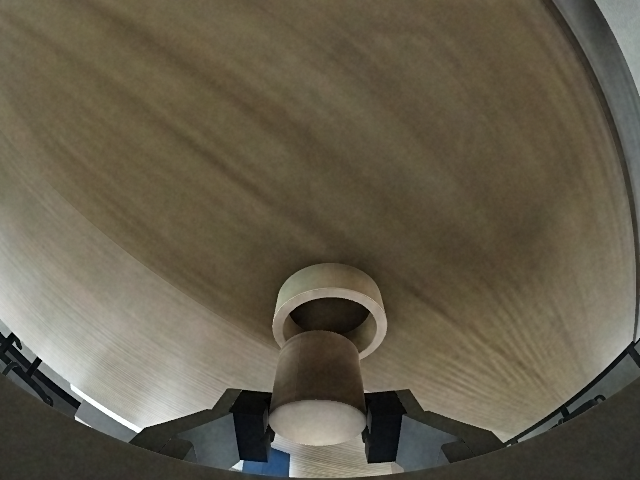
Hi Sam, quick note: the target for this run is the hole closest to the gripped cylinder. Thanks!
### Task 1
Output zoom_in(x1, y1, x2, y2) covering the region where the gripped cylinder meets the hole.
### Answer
zoom_in(200, 240, 410, 450)
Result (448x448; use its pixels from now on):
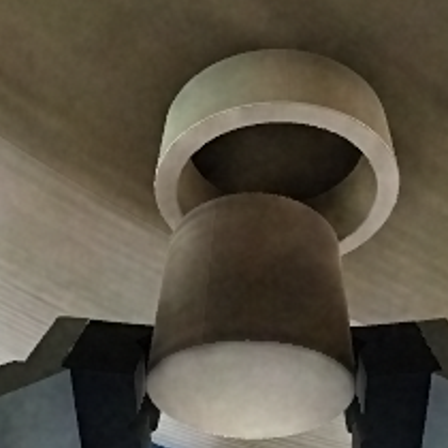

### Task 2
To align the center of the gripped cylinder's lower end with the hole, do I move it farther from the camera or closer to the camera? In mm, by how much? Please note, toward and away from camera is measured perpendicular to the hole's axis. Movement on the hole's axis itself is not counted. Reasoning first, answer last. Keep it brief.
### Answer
Leading end at [254, 253], hole at [277, 198]
Gap along the axis ≈ 3.1 mm
Pushed straight in, it lands at [254, 239]
Its miss has a component of 40.5 px farther from the camera
Scale that way ≈ 3.8 px/mm
Offset = 40.5 / 3.8 = 10.7 mm
So: Closer, 10.7 mm

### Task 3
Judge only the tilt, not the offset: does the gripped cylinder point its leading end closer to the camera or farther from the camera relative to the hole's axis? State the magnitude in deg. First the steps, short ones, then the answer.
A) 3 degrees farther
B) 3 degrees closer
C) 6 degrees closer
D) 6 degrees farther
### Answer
Leading end at [254, 253]
20 mm back along its center line: [251, 347]
If it were straight, that would be at [252, 354]
The difference has a component of 6.1 px closer to the camera
At about 3.04 px/mm, that's 6.1 / 3.04 = 2.0 mm
Its rear end leans asin(2.0 / 20) = 6° that way, so its leading end points farther from the camera
So: D

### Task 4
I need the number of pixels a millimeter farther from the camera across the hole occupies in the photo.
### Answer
4.1

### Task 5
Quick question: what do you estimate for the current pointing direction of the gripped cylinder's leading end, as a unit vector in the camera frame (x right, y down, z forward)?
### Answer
[0.01, -0.37, 0.93]

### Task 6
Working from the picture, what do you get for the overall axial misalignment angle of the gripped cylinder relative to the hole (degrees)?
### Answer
6 degrees
